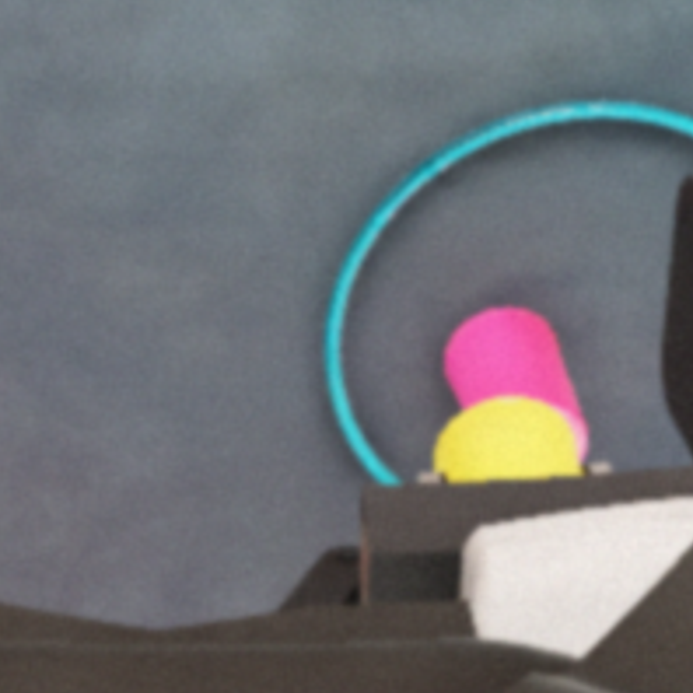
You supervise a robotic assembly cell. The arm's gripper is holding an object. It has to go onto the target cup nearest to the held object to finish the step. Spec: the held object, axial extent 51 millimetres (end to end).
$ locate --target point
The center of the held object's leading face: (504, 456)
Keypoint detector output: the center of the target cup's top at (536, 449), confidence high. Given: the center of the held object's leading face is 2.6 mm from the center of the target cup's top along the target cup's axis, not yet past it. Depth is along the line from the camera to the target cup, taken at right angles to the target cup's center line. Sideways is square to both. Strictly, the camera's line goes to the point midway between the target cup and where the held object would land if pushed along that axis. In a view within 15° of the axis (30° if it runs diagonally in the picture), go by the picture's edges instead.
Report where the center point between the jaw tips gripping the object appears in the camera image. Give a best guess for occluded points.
(514, 512)
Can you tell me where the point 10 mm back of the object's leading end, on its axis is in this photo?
(509, 476)
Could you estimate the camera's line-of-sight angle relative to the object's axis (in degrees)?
32 degrees
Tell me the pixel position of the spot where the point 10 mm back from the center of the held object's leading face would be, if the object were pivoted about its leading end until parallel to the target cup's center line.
(511, 476)
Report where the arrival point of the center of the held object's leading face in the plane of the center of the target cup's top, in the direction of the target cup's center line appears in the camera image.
(503, 452)
